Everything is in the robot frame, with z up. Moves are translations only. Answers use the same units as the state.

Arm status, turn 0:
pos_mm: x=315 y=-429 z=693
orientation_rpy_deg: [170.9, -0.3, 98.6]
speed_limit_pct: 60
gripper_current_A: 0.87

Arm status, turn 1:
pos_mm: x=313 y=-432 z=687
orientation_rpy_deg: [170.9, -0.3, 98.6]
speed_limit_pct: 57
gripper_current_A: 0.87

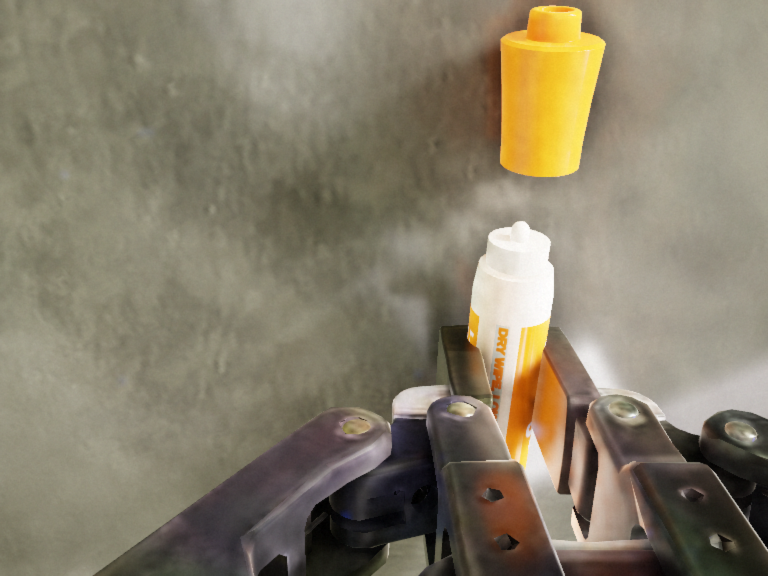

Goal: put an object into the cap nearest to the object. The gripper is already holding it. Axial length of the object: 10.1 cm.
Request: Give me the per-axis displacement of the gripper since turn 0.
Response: x=-2 y=-3 z=-6
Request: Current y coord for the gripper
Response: -432 mm
